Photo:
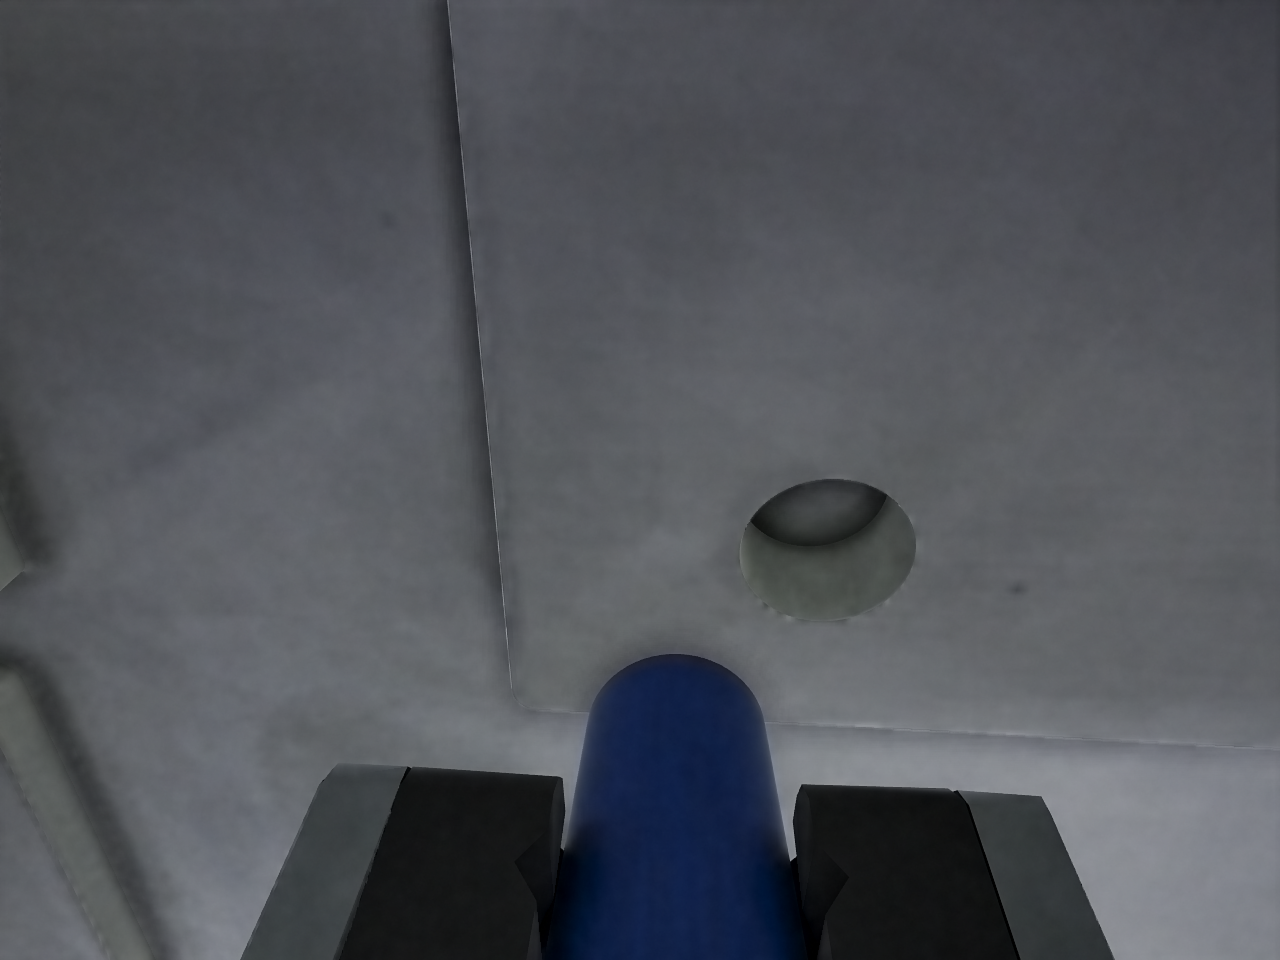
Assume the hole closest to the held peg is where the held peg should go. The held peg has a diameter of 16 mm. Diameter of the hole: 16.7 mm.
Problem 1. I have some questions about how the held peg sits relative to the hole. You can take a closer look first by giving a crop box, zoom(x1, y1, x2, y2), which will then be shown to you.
zoom(380, 310, 1030, 960)
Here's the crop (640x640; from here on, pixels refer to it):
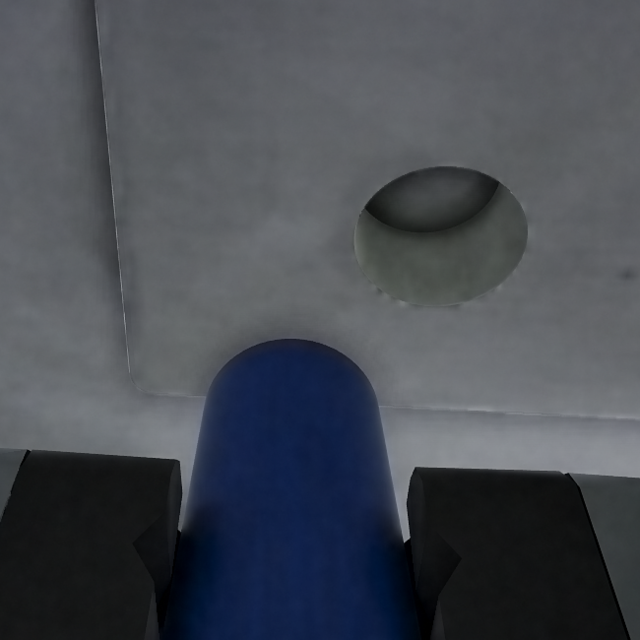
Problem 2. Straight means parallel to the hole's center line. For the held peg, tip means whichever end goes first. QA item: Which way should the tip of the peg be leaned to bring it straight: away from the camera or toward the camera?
The tip should be leaned 15° toward the camera.
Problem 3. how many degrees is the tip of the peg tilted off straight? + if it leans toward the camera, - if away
-15°
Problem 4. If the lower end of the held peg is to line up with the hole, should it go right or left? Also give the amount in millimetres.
15.2 mm right
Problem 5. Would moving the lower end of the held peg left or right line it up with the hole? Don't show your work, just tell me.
right
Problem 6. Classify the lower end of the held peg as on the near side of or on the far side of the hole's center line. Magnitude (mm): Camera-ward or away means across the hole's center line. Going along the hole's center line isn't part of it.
8.0 mm to the far side
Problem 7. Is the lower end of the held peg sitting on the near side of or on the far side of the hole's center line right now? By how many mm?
8.0 mm to the far side
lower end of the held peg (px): [291, 415]
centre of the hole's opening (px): [440, 240]
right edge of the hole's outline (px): [527, 235]
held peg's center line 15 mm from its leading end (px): [291, 524]
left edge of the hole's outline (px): [354, 245]
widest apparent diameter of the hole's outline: 172 px
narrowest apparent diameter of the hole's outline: 137 px
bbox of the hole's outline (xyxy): [354, 167, 526, 306]
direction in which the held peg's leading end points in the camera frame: [0.04, -0.27, 0.96]
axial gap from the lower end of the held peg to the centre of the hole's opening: 14.8 mm
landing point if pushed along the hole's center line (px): [295, 310]
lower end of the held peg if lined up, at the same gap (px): [460, 341]
